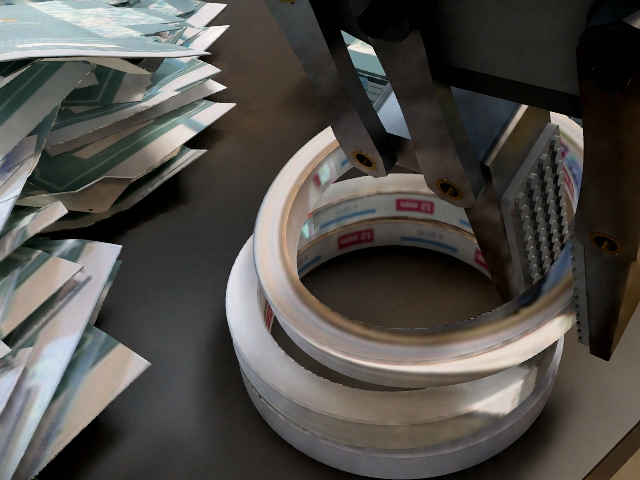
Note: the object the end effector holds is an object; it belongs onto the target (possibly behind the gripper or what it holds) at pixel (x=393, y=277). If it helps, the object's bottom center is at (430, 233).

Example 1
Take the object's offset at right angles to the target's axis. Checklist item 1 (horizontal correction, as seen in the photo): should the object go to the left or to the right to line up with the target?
Left
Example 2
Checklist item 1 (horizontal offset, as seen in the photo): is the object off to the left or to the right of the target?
Right
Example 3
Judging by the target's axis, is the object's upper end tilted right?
No
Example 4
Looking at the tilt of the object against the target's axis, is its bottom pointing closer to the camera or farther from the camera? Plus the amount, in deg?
Farther, 6°
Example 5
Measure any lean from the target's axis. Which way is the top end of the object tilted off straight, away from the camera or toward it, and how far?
Toward the camera, 6 degrees
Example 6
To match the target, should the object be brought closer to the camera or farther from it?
Closer
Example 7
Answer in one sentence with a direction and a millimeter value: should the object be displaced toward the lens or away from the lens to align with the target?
It should be displaced 6 mm toward the lens.
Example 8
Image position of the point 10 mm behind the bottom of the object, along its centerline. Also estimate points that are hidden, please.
(425, 209)
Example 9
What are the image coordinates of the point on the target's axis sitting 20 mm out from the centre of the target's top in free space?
(393, 225)
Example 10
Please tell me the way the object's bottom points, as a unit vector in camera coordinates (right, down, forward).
[0.24, 0.63, 0.74]
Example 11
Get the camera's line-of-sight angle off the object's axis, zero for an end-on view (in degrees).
41°
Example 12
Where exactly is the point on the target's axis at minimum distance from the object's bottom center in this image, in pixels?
(393, 246)
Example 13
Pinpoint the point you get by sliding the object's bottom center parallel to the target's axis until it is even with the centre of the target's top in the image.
(428, 264)
